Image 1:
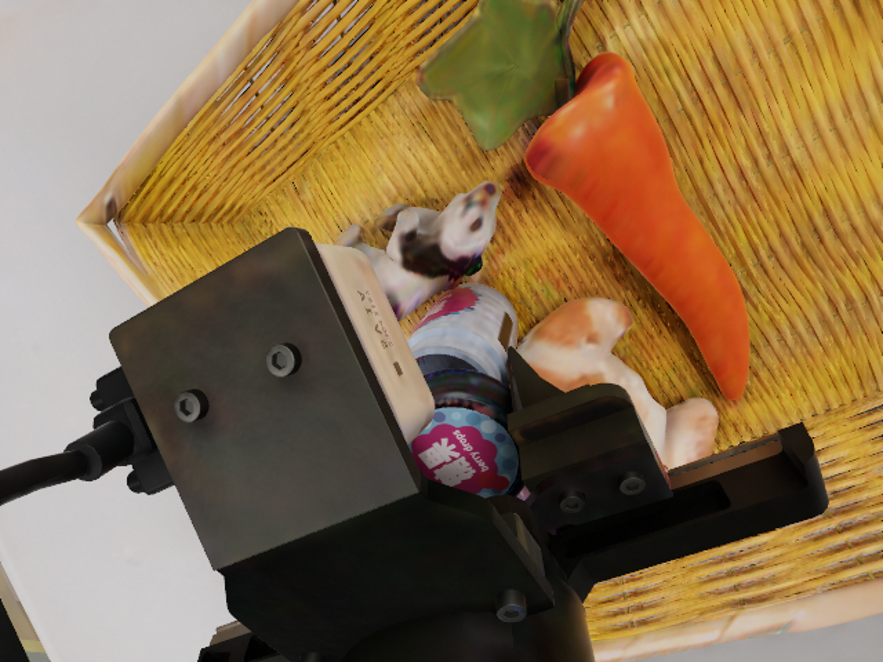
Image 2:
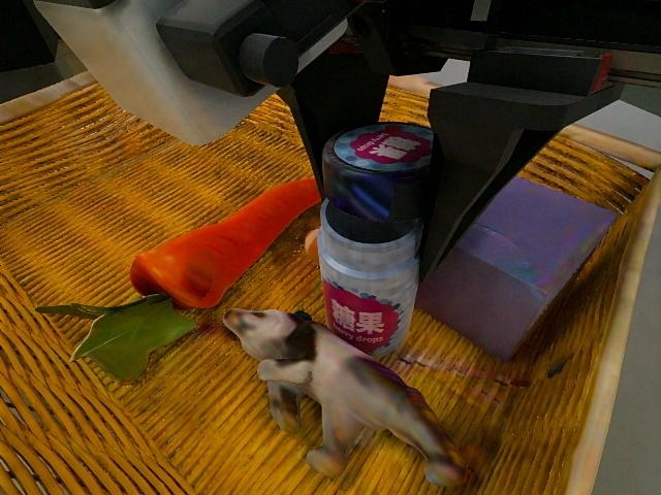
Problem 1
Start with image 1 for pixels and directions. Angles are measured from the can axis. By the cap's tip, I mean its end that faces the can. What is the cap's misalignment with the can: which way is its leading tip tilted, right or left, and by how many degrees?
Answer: Left, 6 degrees

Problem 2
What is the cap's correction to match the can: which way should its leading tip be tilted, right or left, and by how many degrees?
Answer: Right, 6 degrees

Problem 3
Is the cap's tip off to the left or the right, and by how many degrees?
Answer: The left, 6°

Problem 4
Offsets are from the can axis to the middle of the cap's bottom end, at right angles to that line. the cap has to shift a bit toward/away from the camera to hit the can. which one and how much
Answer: toward, 6 mm

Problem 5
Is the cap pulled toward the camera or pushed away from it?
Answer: pushed

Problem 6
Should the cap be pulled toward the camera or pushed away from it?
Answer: pulled

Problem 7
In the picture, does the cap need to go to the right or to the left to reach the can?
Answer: It needs to go to the left.

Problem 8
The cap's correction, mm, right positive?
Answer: -9 mm

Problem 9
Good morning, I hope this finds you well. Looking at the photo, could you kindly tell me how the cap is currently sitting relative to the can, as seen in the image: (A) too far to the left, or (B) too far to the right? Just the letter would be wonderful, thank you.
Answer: B
